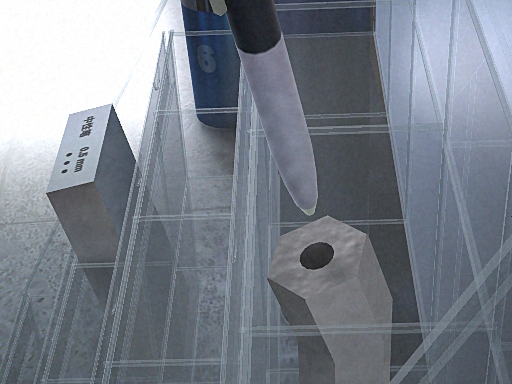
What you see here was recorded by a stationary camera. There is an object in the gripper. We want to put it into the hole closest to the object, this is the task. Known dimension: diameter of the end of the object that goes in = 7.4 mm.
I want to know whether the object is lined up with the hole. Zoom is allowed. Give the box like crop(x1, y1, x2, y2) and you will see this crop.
crop(220, 110, 400, 290)
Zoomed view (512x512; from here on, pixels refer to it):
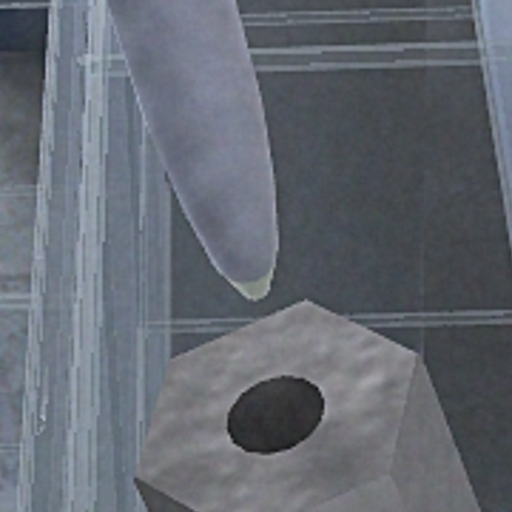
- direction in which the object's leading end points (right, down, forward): [0.20, 0.54, 0.82]
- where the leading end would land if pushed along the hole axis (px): x=292, y=375
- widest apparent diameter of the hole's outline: 101 px
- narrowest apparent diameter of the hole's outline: 73 px
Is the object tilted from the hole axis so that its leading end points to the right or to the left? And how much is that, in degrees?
left, 4°
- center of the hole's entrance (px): x=275, y=414
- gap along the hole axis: 13.0 mm
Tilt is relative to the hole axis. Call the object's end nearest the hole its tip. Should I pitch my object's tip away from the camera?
No.
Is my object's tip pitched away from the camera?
Yes.
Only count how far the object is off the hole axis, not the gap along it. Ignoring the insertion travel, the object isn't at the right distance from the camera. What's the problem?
It's too far from the camera.
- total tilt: 14°
